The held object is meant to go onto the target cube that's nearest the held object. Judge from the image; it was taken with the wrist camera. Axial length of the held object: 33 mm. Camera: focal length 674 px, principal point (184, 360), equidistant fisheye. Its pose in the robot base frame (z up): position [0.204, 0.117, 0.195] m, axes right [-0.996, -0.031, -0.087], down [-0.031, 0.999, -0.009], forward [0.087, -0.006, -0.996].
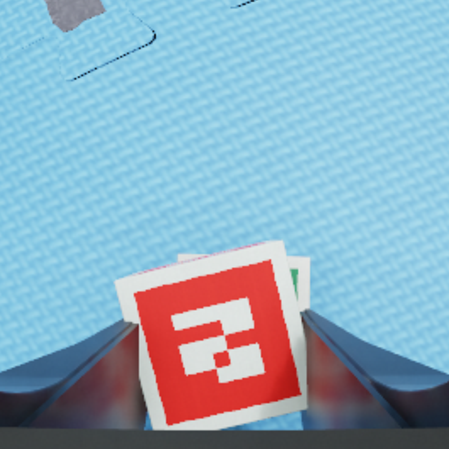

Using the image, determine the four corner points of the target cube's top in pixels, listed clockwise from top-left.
(176, 252), (311, 256), (308, 391), (172, 387)
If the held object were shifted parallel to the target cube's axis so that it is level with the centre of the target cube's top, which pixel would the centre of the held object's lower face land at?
(220, 324)
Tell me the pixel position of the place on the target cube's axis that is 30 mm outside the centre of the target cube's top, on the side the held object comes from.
(241, 311)
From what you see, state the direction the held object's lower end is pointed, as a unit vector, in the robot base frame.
[0.03, -0.19, -0.98]
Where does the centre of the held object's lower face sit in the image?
(219, 323)
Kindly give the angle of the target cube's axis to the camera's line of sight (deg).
3.9 degrees
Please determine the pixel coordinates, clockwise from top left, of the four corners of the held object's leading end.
(136, 272), (271, 239), (301, 373), (170, 403)
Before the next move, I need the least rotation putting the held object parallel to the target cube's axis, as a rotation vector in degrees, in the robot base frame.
[11, 2, 0]
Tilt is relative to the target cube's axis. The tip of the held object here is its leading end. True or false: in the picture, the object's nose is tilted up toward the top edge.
True
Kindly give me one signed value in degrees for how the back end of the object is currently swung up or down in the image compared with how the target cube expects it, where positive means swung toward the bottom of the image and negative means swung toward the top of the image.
+10.8°
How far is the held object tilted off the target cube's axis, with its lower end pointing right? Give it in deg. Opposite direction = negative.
-1.4
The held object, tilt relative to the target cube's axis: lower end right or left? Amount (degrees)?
Left, 1.4 degrees
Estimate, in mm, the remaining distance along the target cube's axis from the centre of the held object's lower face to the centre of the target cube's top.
Unclear when looking along the axis: about 1 to 18 mm. A side view would help.
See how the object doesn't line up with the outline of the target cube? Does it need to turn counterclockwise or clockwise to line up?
clockwise
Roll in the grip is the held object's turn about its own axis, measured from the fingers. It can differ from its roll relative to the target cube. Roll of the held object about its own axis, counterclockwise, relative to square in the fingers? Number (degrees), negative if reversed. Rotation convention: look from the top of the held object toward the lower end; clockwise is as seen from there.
13.1
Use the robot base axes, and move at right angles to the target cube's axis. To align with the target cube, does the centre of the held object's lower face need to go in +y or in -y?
-y
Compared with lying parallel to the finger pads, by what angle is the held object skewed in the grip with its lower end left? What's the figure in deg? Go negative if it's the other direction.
0.6
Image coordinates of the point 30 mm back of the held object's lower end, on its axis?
(218, 342)
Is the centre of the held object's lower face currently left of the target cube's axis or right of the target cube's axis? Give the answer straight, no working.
Left
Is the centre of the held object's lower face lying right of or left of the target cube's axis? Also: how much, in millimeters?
Left, 5.3 mm
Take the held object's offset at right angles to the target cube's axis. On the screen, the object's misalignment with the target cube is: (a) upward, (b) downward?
(b) downward
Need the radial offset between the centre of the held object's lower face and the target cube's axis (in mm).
5.3 mm
